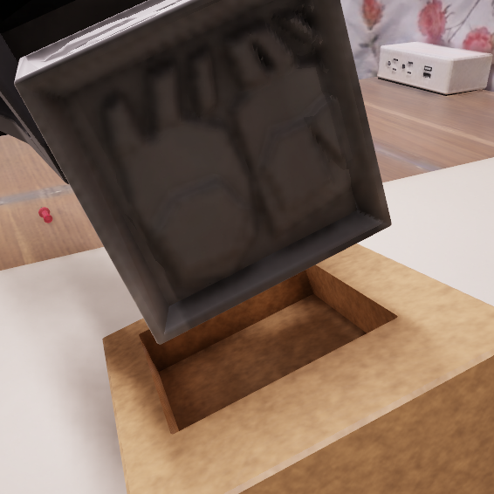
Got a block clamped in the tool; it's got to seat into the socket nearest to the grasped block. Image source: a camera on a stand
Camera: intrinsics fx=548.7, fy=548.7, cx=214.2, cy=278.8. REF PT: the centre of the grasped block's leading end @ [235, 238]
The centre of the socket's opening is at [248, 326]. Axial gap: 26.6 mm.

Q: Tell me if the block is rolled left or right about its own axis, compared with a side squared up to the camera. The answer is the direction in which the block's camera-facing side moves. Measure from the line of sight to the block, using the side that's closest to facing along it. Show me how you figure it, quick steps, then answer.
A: Across its leading end, its midline runs from [135, 289] to [331, 190]
Square to the camera, that would run from [134, 280] to [339, 196]
So it's rolled about 10° right
Answer: right
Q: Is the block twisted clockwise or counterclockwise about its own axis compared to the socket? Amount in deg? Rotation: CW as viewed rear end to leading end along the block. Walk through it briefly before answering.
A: Across its leading end, its midline runs from [135, 289] to [331, 190]
Matched to the socket, that would run from [136, 289] to [330, 190]
So it's rolled about 1° clockwise
Answer: clockwise, 1°
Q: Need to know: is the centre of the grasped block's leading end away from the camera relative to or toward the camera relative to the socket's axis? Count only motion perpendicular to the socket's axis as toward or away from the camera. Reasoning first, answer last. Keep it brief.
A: Leading end at [235, 238], socket at [248, 326]
Gap along the axis ≈ 26.6 mm
Pushed straight in, it lands at [272, 328]
Its miss has a component of 10.9 px toward the camera
Scale that way ≈ 1.78 px/mm
Offset = 10.9 / 1.78 = 6.1 mm
Answer: toward
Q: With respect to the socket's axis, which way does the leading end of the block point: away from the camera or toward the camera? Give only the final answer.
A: away
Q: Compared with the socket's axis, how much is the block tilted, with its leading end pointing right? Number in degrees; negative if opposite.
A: 0
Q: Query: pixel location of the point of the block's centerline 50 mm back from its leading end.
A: [150, 28]
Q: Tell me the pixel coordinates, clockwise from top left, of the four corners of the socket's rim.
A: [138, 334], [299, 254], [399, 316], [171, 435]
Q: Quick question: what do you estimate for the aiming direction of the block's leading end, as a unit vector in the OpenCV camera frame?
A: [0.35, 0.79, 0.50]
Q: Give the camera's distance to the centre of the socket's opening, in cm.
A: 15.0 cm
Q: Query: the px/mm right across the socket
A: 3.7
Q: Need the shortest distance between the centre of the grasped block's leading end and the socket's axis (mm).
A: 8.4 mm
